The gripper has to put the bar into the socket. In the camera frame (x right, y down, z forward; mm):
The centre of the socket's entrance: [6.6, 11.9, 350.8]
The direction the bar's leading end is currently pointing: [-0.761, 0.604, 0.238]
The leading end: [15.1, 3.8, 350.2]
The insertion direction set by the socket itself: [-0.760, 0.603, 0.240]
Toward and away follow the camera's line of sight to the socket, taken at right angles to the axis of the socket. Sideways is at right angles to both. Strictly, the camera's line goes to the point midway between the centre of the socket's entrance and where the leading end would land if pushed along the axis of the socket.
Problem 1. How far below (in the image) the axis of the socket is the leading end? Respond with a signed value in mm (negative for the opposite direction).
-1.1
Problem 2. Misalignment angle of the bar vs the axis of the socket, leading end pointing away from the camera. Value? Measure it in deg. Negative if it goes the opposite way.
0
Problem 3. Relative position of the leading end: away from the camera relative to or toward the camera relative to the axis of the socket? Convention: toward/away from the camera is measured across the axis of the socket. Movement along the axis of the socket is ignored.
away
